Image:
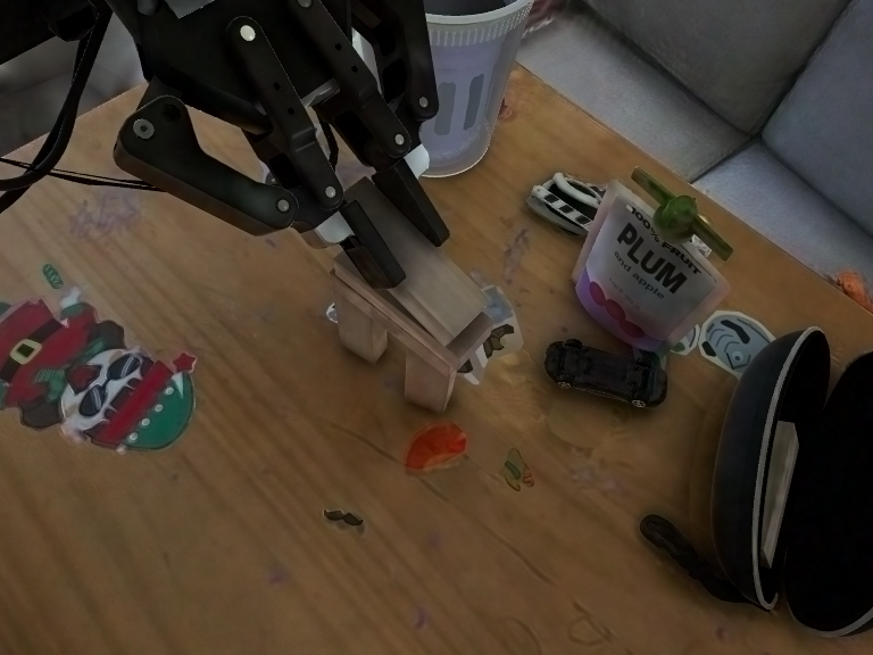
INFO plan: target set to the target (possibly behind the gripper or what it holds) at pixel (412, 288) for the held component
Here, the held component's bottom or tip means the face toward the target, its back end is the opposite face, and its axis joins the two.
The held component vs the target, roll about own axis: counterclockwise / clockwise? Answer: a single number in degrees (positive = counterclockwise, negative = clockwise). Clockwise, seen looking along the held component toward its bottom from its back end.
-1
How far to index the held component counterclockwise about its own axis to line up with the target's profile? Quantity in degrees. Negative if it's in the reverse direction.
+1
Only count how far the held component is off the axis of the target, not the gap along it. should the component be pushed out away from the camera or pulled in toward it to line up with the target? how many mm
pulled in toward the camera, 3 mm
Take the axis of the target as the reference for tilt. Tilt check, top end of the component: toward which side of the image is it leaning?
Right
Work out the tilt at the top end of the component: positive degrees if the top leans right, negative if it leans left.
+11°
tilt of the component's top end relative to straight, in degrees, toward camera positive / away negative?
+7°
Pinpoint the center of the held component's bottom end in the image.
(401, 268)
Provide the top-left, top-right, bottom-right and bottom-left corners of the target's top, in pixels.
(331, 258), (369, 224), (496, 320), (460, 359)
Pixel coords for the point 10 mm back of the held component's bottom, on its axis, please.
(406, 258)
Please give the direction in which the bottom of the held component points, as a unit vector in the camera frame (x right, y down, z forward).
[-0.26, 0.32, 0.91]
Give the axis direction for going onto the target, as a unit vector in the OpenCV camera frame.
[-0.06, 0.46, 0.89]
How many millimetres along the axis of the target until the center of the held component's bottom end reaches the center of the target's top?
12 mm
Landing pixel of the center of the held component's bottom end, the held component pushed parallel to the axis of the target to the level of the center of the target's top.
(401, 282)
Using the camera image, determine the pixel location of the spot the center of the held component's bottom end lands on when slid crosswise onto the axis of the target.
(413, 274)
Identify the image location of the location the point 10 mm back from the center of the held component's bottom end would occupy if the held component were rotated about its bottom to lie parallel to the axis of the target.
(401, 255)
